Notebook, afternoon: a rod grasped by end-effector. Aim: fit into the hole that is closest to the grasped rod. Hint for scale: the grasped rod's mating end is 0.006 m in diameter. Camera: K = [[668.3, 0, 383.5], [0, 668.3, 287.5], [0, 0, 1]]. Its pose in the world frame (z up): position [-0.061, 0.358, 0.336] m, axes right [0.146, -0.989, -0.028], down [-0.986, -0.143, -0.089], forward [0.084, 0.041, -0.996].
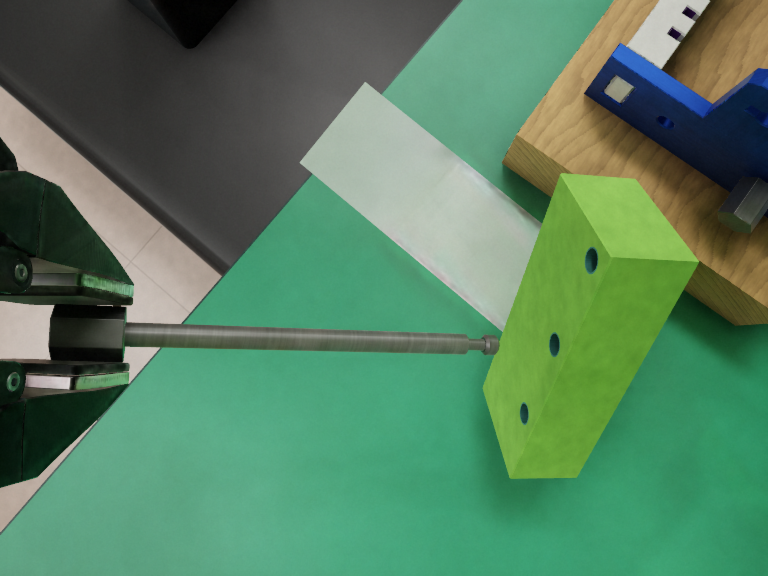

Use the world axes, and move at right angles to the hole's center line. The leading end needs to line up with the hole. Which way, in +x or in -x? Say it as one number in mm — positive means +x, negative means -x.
0.5

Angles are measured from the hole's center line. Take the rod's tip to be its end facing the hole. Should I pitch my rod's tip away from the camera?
No.

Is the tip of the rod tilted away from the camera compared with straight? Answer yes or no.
yes

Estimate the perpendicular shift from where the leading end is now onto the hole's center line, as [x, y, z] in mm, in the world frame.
[0.5, 0.4, -1.5]

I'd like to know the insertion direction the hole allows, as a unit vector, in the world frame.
[0.12, -0.97, -0.22]

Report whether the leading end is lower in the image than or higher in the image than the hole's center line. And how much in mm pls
0.6 mm lower

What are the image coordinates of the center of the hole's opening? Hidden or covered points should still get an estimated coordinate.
(554, 344)

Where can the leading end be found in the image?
(495, 345)

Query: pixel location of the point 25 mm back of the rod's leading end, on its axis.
(416, 342)

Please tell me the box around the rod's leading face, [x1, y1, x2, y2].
[491, 334, 500, 355]

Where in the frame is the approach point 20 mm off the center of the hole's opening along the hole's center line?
(491, 343)

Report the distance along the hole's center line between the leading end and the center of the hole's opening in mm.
19.0 mm

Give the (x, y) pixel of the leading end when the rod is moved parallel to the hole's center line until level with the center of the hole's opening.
(556, 346)

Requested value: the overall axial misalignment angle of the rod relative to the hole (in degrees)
8
